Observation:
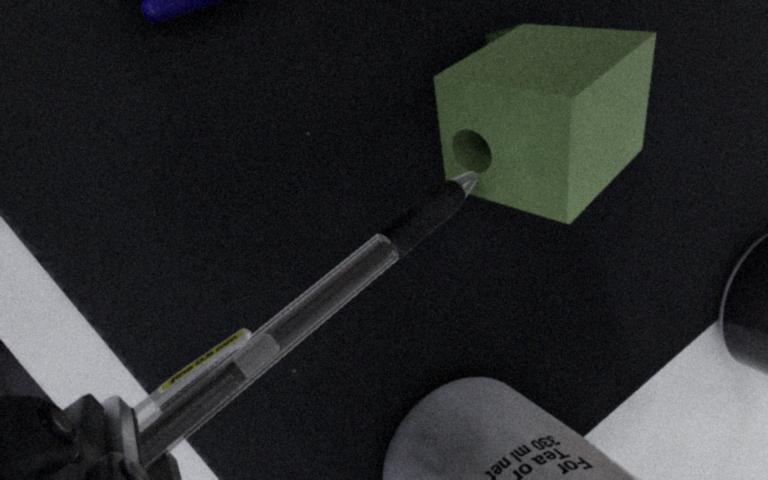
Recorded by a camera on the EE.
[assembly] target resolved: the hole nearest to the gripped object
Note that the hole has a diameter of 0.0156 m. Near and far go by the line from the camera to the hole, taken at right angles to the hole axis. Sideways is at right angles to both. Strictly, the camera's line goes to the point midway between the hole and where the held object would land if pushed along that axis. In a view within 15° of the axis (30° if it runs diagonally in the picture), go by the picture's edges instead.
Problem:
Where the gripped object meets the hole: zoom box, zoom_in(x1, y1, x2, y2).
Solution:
zoom_in(370, 80, 550, 260)
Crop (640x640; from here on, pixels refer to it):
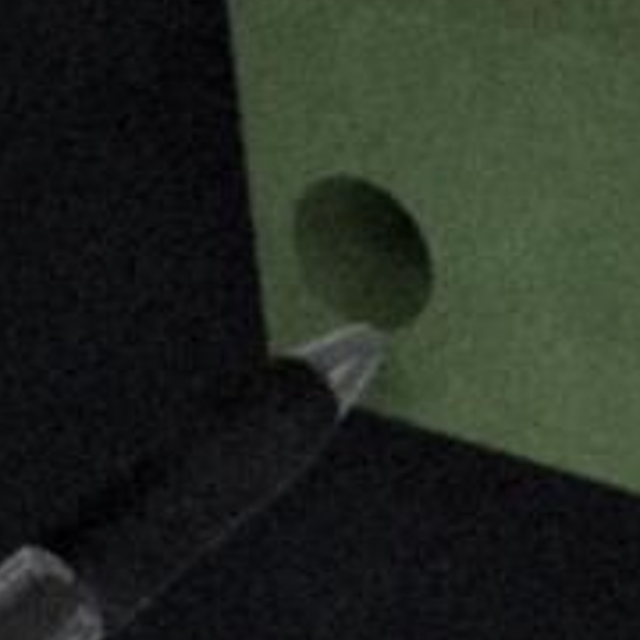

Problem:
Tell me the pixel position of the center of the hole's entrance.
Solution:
(360, 254)

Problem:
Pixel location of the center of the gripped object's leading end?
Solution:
(370, 338)

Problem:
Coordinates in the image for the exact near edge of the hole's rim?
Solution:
(410, 214)

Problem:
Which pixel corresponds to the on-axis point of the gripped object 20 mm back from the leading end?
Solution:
(222, 459)

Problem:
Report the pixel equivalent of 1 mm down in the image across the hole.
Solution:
10.8

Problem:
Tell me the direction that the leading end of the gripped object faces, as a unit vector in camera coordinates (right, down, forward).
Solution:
[0.72, -0.58, 0.39]

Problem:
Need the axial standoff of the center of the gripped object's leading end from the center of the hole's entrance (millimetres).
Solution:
4

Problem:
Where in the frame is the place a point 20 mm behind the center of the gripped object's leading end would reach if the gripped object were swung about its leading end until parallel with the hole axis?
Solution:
(236, 444)

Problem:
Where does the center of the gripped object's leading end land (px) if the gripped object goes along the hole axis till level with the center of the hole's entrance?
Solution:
(392, 320)

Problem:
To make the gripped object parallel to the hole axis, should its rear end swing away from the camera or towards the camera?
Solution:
towards
